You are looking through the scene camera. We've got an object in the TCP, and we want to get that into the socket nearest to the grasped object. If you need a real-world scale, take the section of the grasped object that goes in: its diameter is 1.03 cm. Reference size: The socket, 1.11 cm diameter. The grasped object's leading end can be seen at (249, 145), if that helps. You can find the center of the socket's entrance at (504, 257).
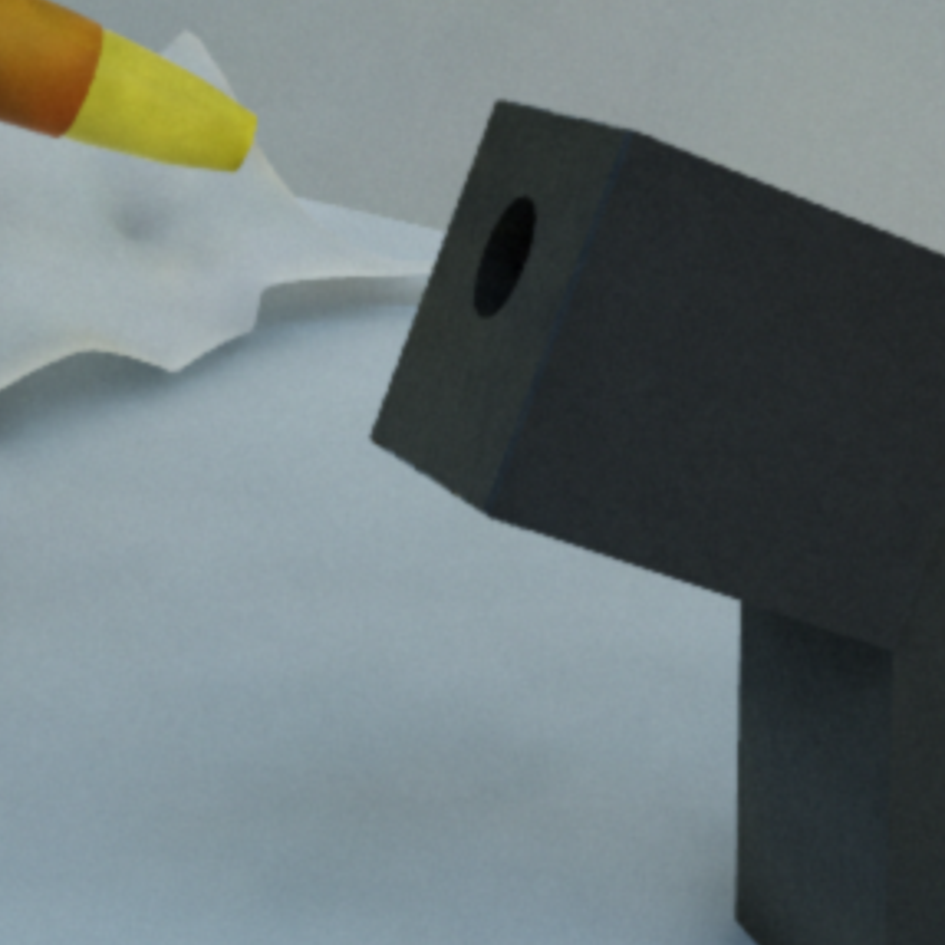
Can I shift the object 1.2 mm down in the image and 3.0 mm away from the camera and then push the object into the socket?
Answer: No. That move goes the wrong way. Shift the object 1.2 mm down in the image and 3.0 mm toward the camera. Then guide it straight in.

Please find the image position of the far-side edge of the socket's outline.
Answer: (484, 249)

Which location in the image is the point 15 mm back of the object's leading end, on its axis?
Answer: (76, 80)

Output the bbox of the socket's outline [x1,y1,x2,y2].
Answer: [474, 195, 535, 319]

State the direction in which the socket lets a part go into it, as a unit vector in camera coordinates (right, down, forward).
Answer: [0.84, 0.32, 0.43]

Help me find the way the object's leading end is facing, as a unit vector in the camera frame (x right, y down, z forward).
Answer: [0.84, 0.32, 0.43]

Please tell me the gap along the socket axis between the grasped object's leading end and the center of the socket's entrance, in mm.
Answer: 23.1 mm

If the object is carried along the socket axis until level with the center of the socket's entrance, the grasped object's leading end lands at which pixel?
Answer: (498, 239)
